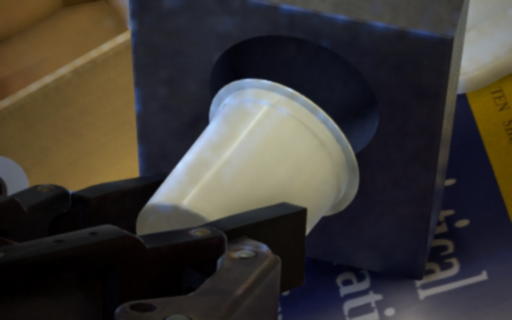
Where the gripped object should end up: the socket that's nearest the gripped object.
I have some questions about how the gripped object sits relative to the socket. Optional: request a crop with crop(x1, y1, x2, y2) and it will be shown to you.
crop(80, 0, 390, 310)
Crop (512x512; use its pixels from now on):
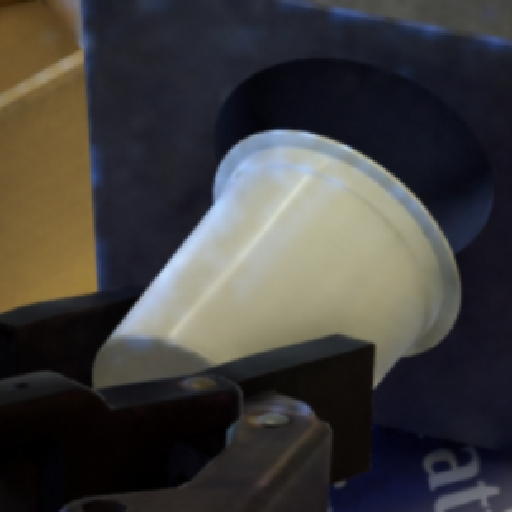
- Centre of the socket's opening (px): (352, 168)
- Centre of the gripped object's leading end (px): (336, 245)
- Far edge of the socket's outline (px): (320, 259)
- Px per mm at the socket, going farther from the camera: 4.0
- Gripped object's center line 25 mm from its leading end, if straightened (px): (298, 353)
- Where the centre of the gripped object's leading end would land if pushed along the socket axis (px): (358, 183)
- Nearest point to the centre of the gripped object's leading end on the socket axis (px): (330, 229)
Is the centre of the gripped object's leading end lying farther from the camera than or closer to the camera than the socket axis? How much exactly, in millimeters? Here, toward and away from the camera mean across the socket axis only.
Farther, 3.2 mm
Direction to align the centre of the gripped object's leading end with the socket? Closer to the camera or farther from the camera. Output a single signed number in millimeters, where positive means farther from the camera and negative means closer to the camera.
-3.2
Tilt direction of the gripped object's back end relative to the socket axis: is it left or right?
Left
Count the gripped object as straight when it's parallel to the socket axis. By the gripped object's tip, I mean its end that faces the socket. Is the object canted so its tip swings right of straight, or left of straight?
Right
